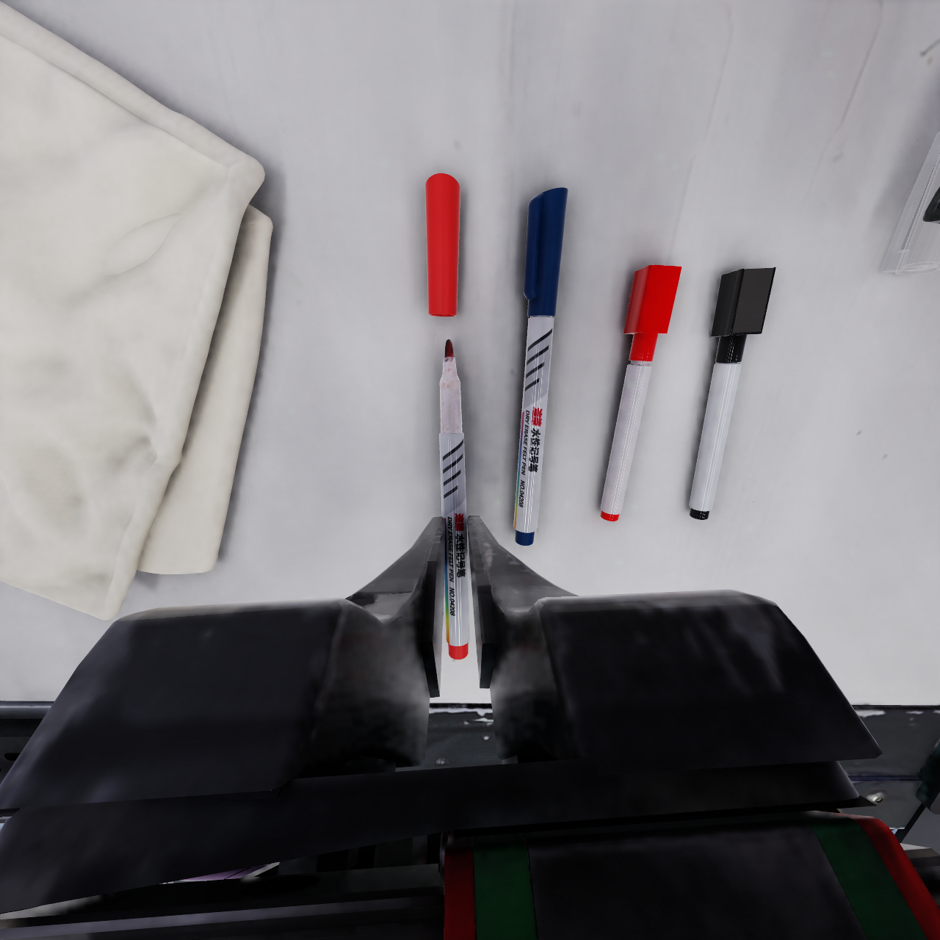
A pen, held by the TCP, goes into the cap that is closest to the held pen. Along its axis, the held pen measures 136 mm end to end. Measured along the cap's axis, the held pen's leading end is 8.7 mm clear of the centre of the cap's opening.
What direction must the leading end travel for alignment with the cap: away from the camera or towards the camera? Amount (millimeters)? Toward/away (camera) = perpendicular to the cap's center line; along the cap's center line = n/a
Hard to tell from this view: probably between 3 mm towards and 14 mm away. A closer look or another angle would help.
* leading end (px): (448, 339)
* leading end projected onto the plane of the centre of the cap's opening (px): (448, 315)
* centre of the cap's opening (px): (442, 315)
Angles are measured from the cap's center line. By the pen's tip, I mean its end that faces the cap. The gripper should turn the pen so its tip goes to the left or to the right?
So the tip goes to the right.
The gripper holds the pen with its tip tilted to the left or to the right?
The tip is tilted to the left.
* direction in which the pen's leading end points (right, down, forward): [-0.02, -0.99, -0.17]
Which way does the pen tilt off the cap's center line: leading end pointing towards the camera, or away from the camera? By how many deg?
away, 10 degrees
